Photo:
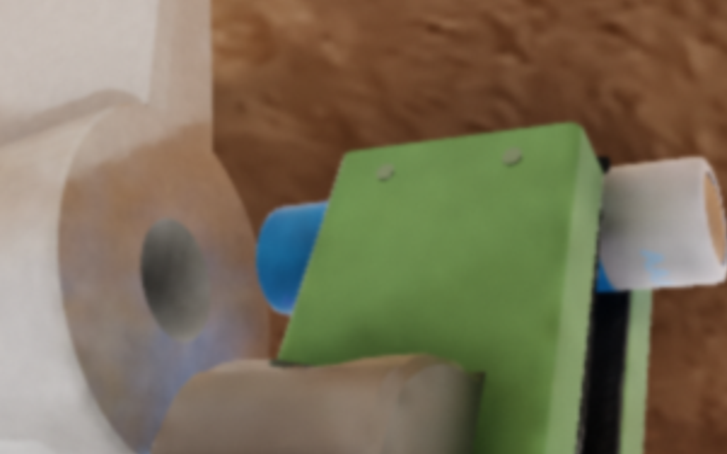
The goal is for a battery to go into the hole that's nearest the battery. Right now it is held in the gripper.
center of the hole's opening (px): (177, 278)
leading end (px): (272, 261)
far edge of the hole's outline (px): (207, 269)
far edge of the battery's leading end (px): (298, 254)
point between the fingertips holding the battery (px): (503, 215)
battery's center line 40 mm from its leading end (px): (665, 223)
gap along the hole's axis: 4 mm
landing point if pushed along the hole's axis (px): (241, 270)
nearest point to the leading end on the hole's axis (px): (211, 268)
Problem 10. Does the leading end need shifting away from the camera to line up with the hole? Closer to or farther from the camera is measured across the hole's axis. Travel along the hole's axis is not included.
no
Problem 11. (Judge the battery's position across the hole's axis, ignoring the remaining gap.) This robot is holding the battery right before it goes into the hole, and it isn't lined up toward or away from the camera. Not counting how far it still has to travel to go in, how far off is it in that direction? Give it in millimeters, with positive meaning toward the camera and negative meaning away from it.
-12 mm
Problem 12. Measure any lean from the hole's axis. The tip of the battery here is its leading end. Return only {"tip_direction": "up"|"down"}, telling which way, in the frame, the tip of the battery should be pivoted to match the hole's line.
{"tip_direction": "down"}
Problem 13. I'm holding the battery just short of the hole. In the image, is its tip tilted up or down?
Up
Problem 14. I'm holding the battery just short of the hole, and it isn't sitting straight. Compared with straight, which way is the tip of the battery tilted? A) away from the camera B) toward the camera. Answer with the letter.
A
